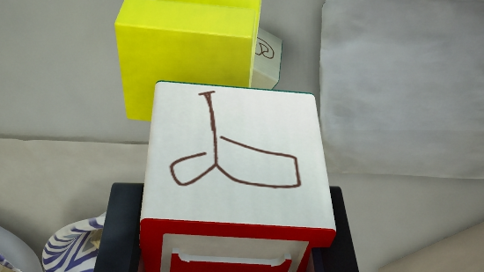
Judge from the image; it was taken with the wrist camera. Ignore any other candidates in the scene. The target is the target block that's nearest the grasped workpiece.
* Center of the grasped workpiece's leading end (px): (226, 138)
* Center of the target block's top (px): (183, 82)
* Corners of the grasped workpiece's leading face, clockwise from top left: (155, 79), (315, 92), (284, 186), (151, 178)
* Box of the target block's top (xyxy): [112, 22, 253, 134]
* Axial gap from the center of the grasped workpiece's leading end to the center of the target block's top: 16.3 mm
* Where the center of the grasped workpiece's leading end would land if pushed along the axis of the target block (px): (236, 85)
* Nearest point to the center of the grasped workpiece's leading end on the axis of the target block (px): (169, 135)
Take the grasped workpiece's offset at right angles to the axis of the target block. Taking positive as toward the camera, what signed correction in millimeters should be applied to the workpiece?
-2.6 mm
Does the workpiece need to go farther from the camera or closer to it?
Farther from the camera, by 2.6 mm.
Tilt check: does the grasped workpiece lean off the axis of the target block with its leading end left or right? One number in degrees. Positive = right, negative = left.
-8
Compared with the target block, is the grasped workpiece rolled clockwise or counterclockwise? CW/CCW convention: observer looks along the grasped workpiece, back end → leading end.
Clockwise
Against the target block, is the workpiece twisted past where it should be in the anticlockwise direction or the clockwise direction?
clockwise
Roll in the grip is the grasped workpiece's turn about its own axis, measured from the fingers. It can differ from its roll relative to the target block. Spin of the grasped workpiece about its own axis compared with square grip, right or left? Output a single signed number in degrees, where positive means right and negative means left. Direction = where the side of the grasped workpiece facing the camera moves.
6
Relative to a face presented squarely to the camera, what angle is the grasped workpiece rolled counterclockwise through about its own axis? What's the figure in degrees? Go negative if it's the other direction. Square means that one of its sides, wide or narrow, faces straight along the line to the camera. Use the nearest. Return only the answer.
-7
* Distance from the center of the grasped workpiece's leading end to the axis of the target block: 11.8 mm
